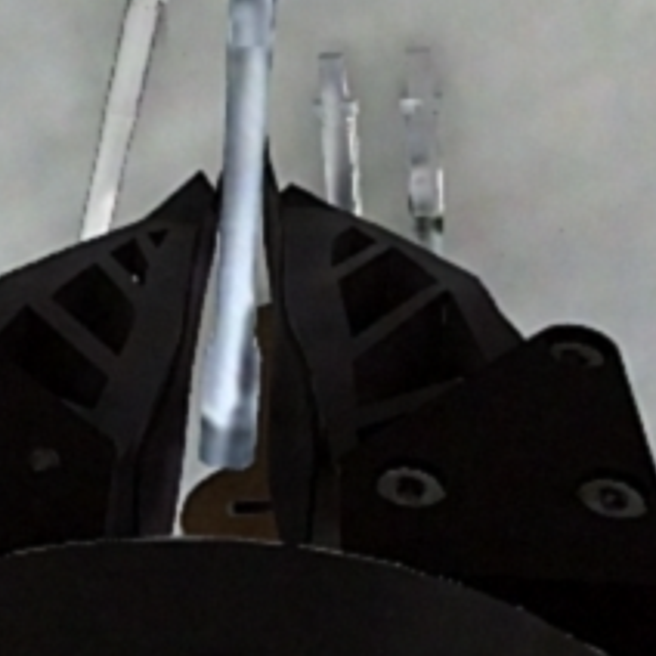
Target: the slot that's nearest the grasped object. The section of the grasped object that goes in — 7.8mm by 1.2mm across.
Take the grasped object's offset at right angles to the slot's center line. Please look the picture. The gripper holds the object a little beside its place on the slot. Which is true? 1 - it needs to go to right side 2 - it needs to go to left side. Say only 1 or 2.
1

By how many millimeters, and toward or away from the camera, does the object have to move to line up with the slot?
6 mm toward the camera.

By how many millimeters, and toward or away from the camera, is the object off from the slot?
6 mm away from the camera.

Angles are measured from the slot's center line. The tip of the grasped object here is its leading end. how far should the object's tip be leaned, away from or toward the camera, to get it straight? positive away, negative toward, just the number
-6°

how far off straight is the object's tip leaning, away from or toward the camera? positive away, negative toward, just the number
+6°

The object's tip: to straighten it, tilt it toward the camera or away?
Toward, by 6°.

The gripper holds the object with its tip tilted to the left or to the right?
The tip is tilted to the left.

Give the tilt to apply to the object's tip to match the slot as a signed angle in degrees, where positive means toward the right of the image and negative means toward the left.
+9°

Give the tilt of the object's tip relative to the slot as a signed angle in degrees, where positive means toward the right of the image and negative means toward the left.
-9°
